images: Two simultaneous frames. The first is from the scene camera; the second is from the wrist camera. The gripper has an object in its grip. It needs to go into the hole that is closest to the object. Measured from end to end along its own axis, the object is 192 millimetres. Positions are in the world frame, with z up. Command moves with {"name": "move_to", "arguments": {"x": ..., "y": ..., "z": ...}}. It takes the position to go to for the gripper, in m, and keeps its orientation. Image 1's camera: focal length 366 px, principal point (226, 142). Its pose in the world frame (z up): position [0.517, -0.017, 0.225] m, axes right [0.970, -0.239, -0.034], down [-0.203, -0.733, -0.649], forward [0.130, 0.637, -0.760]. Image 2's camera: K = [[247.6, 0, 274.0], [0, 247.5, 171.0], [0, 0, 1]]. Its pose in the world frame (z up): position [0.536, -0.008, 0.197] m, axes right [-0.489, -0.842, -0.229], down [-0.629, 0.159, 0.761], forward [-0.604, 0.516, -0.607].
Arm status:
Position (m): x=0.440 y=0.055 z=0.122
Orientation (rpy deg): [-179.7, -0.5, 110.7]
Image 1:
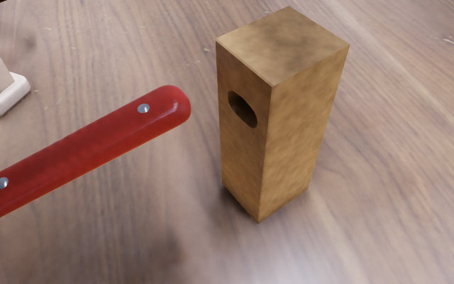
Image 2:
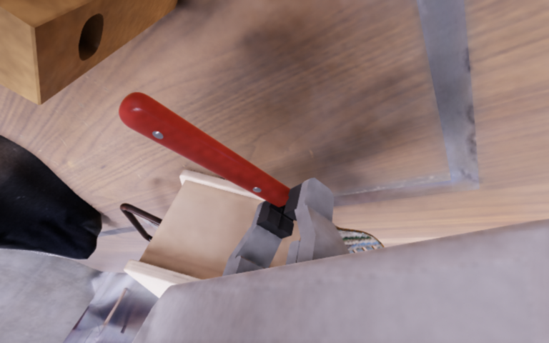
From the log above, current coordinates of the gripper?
x=0.440 y=0.055 z=0.122

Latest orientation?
[-179.7, -0.5, 110.7]

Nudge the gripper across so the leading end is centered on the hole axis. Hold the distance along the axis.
{"name": "move_to", "arguments": {"x": 0.445, "y": 0.044, "z": 0.115}}
